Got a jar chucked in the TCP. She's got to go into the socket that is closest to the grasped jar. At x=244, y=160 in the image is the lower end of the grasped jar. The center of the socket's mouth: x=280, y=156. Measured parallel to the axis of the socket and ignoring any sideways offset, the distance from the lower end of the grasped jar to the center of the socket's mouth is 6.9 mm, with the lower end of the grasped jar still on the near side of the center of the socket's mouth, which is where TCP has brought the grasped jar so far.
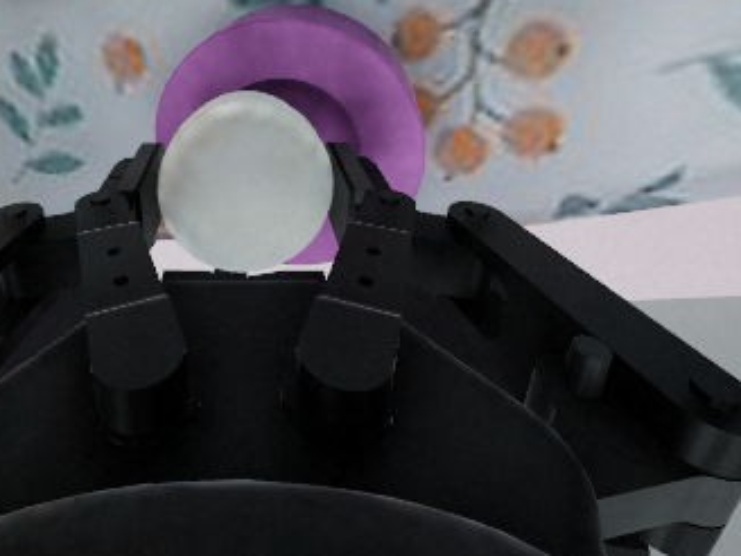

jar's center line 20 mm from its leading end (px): x=243, y=181

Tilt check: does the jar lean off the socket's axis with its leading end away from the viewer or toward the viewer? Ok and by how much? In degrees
away, 11.7°

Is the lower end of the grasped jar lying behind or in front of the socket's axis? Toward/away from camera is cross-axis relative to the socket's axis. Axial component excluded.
behind

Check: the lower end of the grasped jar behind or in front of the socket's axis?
behind
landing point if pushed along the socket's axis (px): x=248, y=152

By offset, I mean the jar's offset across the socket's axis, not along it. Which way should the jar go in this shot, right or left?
It should go right.

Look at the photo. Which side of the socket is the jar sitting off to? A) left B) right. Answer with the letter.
A

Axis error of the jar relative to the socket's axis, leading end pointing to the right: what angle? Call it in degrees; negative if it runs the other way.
-9.0

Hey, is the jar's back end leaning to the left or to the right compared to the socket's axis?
right
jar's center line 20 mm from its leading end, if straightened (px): x=230, y=188
